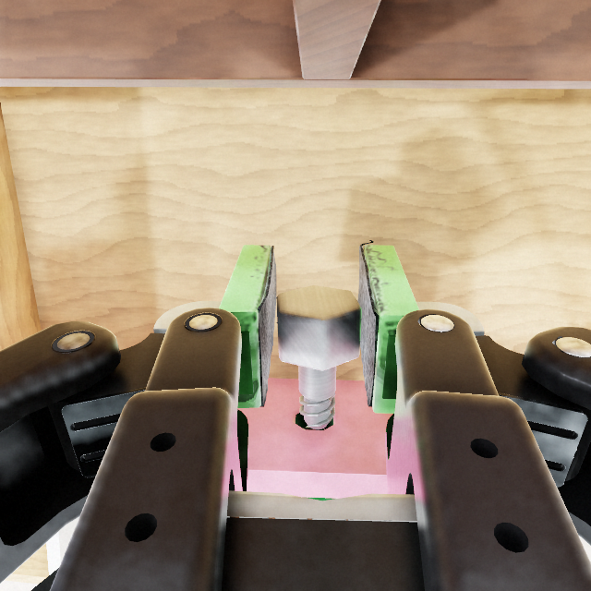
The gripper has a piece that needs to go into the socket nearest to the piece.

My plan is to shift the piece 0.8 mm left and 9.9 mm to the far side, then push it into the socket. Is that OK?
No. Swing the piece's tail end 3° to the far side, pivoting on its leading end. Then make that move, and guide it straight in.

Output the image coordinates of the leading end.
(317, 424)

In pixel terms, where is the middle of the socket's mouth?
(314, 417)

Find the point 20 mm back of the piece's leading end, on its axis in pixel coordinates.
(317, 360)

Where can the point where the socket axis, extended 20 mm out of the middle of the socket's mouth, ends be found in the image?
(316, 356)

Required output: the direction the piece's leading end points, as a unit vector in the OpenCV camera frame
[0.01, 0.93, 0.36]

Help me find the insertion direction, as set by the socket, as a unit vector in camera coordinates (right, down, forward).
[-0.01, 0.95, 0.31]

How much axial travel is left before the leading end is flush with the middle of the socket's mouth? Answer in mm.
4.3 mm

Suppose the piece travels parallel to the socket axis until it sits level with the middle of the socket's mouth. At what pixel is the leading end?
(316, 437)
